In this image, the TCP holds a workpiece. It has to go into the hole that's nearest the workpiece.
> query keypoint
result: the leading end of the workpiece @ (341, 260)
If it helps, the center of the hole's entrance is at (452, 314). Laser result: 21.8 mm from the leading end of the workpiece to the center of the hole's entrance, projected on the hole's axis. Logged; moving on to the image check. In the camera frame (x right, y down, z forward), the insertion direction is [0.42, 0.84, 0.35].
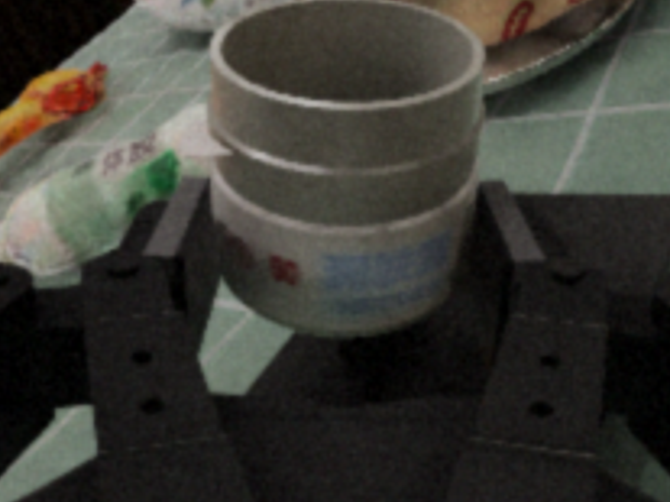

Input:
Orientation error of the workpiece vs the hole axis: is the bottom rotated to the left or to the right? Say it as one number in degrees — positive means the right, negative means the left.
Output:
-24
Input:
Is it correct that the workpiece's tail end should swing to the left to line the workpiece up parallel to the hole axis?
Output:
Yes
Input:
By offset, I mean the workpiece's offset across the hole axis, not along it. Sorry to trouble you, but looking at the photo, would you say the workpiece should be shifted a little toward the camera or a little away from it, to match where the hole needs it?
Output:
toward
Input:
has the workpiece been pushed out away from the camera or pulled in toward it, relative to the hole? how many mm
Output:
pushed out away from the camera, 5.0 mm
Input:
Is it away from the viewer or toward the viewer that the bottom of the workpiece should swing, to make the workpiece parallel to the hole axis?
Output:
Toward
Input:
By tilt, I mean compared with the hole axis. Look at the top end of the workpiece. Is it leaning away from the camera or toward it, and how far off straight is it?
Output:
Toward the camera, 8 degrees
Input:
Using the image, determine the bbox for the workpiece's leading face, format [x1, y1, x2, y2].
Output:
[222, 193, 460, 343]
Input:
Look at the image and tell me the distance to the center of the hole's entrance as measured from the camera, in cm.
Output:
16.8 cm
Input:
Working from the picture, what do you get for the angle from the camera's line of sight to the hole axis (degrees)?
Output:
49
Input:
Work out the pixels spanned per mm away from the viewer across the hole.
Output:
3.2
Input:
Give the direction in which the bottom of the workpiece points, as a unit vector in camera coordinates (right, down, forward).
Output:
[-0.01, 0.91, 0.41]
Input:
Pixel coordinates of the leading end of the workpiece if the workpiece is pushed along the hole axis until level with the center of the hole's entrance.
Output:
(384, 333)
